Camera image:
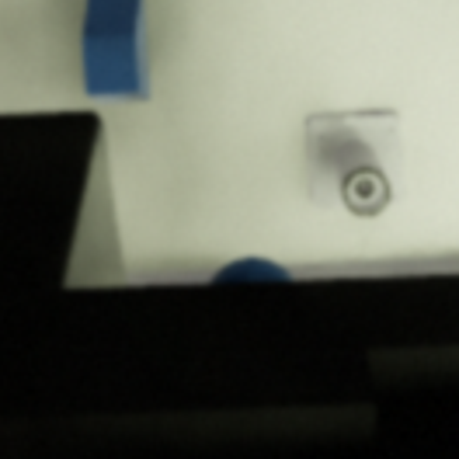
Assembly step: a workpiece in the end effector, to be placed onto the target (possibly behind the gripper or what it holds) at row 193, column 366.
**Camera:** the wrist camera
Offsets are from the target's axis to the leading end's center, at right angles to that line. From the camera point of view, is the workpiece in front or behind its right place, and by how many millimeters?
Behind, 3.3 mm
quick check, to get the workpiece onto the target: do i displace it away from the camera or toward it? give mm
toward the camera, 3.3 mm
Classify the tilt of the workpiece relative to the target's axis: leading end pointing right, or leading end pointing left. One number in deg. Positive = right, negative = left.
-1
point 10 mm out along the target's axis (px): (374, 217)
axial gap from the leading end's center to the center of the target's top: 0.0239 m
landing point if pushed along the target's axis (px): (249, 233)
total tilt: 4°
